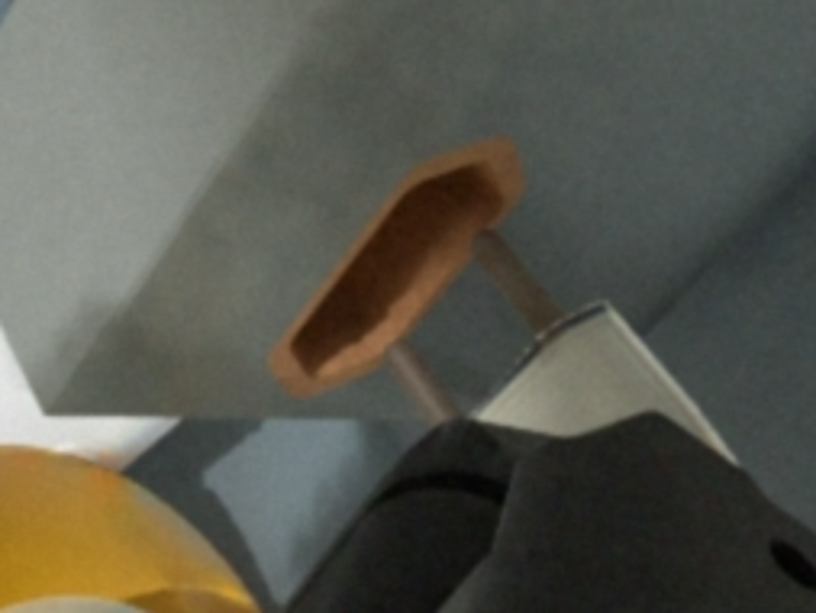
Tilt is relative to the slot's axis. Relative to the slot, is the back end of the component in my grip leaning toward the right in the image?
Yes

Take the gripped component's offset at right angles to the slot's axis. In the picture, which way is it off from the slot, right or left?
right

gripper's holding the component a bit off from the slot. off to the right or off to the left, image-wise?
to the right

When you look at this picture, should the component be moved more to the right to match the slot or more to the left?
left

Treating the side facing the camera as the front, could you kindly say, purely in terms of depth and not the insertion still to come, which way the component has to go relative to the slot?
Toward the front

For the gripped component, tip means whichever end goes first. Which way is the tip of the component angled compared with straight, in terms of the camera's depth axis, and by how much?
Toward the camera, 1.7°

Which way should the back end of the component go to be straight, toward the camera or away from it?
Toward the camera, by 1.7°.

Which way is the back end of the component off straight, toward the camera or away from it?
Away from the camera, by 1.7°.
